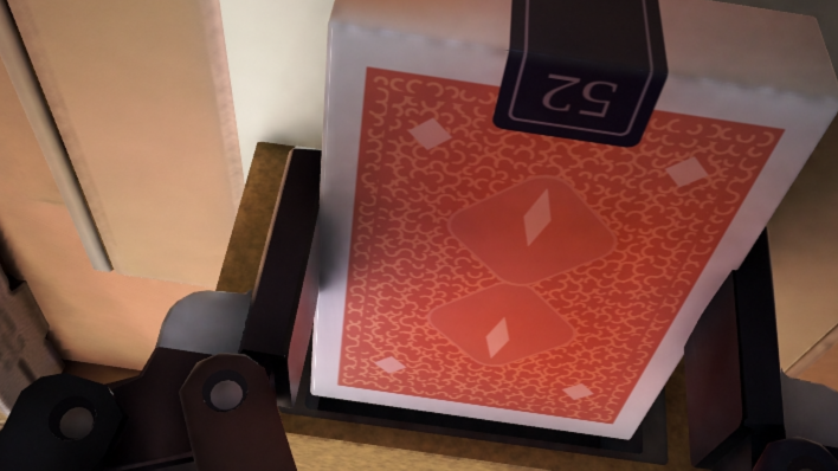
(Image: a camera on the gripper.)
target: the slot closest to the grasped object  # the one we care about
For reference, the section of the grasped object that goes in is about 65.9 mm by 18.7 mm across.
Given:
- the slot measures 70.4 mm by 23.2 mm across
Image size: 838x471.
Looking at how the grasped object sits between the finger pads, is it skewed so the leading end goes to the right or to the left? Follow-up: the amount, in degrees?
right, 0.1°
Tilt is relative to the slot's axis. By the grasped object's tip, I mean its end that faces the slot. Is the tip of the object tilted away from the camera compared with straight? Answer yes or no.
no
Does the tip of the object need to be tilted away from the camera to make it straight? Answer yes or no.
yes
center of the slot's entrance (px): [478, 380]
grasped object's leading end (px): [473, 380]
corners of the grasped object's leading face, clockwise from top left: [325, 321], [625, 365], [630, 443], [309, 396]
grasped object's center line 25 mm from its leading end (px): [494, 311]
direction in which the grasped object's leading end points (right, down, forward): [-0.11, 0.66, 0.74]
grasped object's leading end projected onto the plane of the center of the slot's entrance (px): [471, 385]
